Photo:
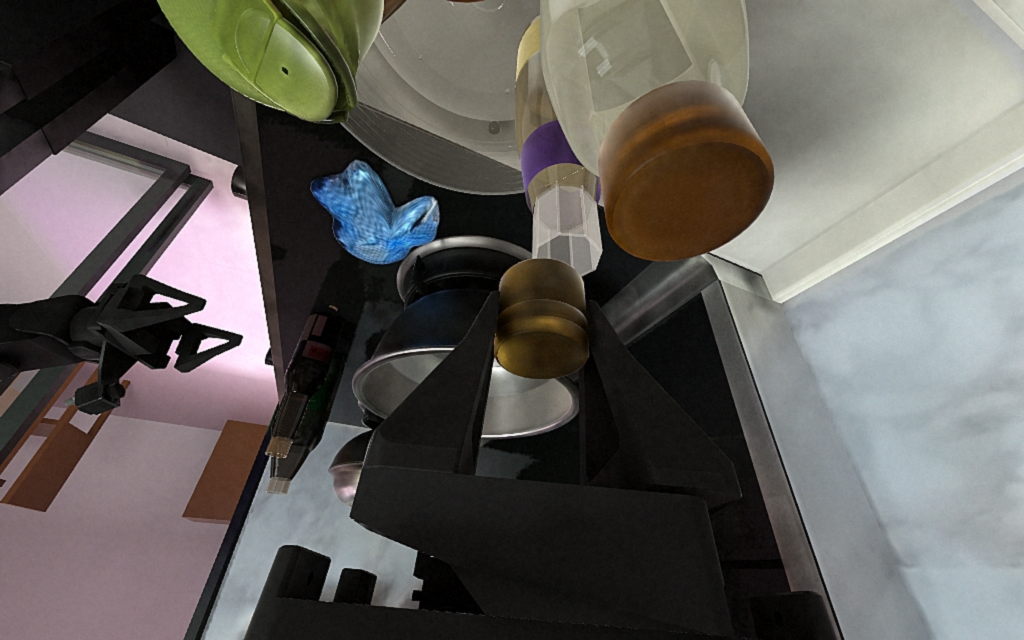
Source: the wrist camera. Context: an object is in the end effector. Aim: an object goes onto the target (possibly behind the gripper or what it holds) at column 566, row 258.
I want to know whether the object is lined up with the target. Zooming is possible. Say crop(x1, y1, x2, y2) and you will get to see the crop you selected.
crop(440, 180, 630, 370)
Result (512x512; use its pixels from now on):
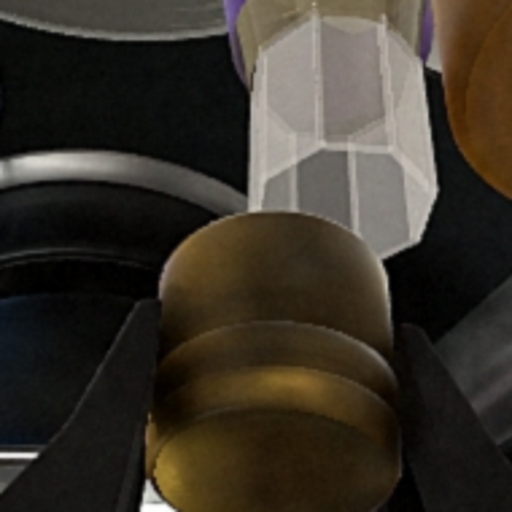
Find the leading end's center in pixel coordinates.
(272, 290)
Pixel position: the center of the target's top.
(340, 210)
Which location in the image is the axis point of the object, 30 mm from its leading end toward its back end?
(272, 459)
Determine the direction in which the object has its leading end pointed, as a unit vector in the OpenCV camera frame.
[0.05, -0.79, 0.61]
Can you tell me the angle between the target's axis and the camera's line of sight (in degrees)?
47°
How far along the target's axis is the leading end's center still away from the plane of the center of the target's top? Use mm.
10.2 mm
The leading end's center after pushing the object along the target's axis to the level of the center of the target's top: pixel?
(272, 239)
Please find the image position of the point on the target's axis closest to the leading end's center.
(343, 262)
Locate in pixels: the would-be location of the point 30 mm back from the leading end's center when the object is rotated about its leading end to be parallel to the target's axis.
(273, 465)
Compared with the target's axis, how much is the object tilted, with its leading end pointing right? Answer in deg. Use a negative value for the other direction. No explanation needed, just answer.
0
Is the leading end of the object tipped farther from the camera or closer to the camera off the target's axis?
farther
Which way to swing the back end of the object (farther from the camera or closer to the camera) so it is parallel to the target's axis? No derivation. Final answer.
farther
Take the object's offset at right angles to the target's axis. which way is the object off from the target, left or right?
left
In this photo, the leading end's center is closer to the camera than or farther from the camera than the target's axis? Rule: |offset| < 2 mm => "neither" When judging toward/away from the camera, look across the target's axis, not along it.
farther
